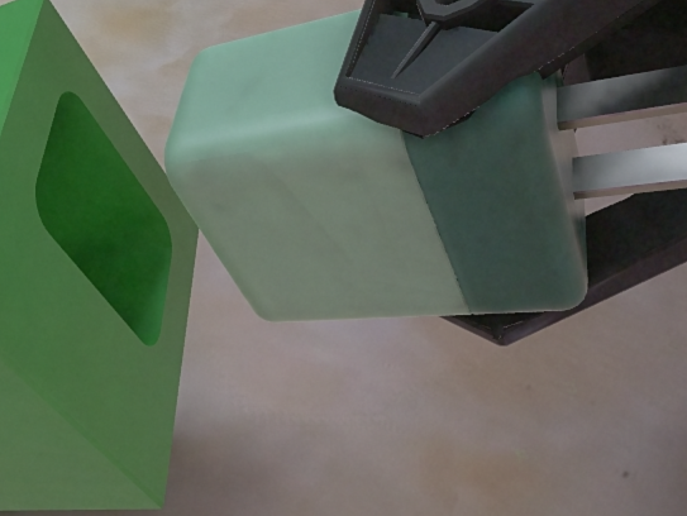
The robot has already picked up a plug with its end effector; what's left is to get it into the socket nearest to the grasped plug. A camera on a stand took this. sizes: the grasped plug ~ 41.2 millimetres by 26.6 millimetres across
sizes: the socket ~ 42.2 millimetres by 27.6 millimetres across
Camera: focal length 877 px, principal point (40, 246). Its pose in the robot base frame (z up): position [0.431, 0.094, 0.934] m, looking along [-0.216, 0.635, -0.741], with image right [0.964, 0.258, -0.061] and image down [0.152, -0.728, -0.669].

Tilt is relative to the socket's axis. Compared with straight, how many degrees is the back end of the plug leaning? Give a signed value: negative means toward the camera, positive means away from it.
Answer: -5°

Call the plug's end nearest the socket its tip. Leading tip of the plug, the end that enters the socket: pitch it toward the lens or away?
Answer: Toward the lens

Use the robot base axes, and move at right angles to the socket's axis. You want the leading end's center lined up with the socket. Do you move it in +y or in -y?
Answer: -y

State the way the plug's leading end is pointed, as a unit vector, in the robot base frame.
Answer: [-0.89, 0.10, -0.45]

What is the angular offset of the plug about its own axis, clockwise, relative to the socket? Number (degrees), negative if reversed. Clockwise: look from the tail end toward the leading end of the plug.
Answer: 2

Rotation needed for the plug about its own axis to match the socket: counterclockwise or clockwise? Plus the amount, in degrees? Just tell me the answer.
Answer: counterclockwise, 2°

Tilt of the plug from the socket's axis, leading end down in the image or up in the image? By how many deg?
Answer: up, 4°

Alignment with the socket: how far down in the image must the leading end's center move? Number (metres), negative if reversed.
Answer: 0.0011

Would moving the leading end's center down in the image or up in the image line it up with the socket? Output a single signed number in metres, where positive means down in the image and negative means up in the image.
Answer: 0.0011

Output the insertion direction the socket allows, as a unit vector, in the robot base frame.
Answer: [-0.89, 0.00, -0.45]

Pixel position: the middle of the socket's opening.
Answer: (112, 222)

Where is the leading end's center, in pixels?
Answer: (226, 192)

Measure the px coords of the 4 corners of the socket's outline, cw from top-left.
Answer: (64, 76), (175, 232), (156, 358), (28, 209)

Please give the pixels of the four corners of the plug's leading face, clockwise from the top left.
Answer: (190, 41), (284, 211), (259, 332), (150, 167)

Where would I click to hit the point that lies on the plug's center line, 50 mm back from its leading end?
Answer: (607, 139)

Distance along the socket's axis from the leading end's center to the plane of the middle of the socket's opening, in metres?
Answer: 0.0199 m

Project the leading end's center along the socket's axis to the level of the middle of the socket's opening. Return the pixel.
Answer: (114, 216)
